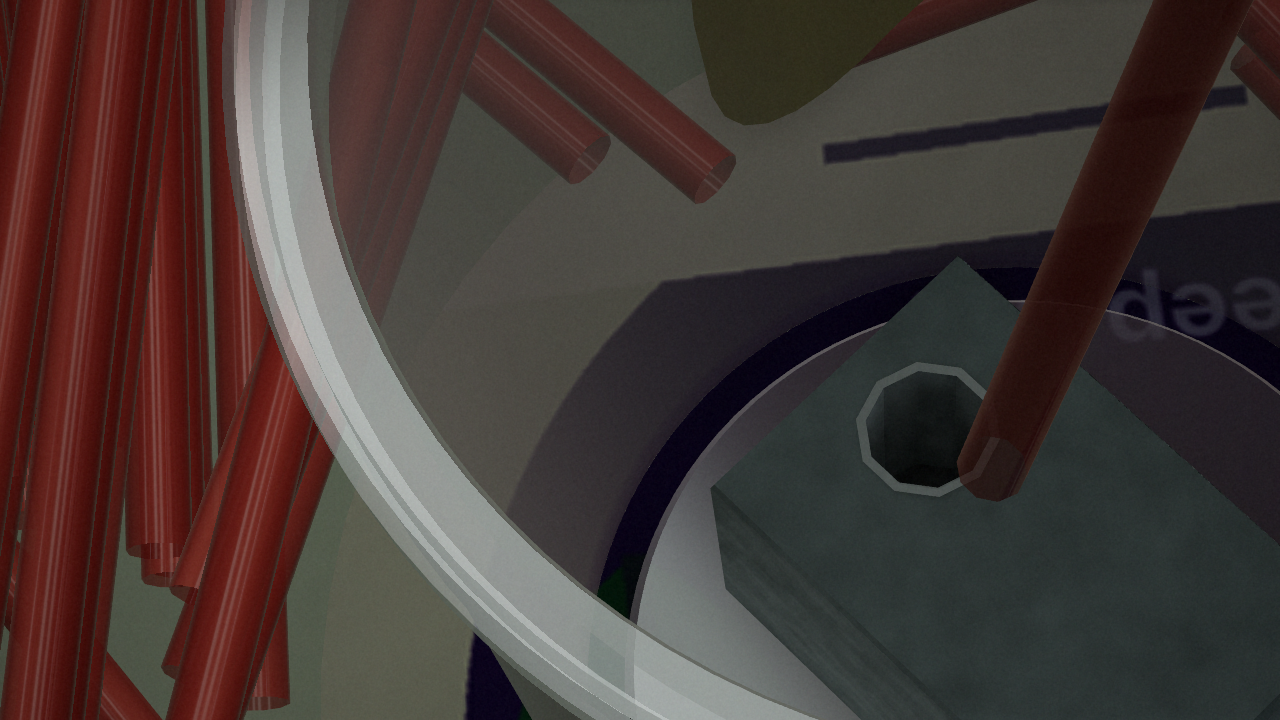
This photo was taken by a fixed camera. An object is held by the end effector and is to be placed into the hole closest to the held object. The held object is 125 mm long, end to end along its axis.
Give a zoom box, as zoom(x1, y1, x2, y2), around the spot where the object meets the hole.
zoom(770, 270, 1190, 690)
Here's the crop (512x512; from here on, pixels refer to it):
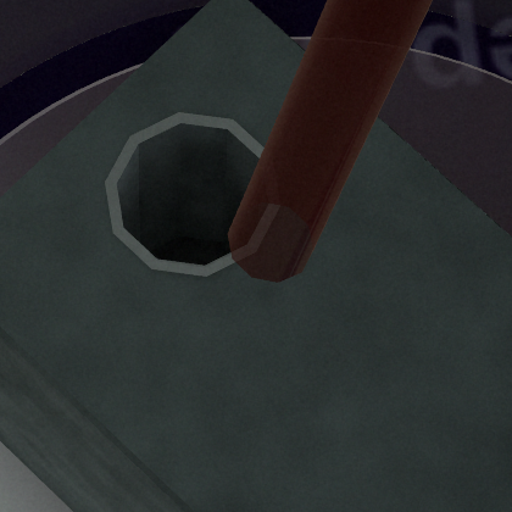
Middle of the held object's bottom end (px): (270, 242)
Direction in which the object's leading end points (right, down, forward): [-0.08, 0.40, 0.91]
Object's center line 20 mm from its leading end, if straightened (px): (277, 130)
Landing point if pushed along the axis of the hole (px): (269, 251)
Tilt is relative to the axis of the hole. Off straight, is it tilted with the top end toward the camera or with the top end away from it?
Top away
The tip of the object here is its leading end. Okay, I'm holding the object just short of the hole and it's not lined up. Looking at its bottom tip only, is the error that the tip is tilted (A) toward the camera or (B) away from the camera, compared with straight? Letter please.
A
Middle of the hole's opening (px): (192, 193)
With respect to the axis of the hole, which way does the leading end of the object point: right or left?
Left
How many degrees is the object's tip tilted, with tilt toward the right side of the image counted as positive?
-8°
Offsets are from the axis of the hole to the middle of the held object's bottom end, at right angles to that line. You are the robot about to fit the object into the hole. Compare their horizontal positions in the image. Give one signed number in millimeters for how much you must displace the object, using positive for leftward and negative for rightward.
+5 mm
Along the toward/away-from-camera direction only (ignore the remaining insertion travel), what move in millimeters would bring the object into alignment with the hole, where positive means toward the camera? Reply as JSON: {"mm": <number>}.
{"mm": -4}
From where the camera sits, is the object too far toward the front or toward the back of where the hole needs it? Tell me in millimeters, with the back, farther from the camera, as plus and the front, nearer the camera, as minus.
-4 mm
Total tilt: 9°
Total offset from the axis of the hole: 6 mm
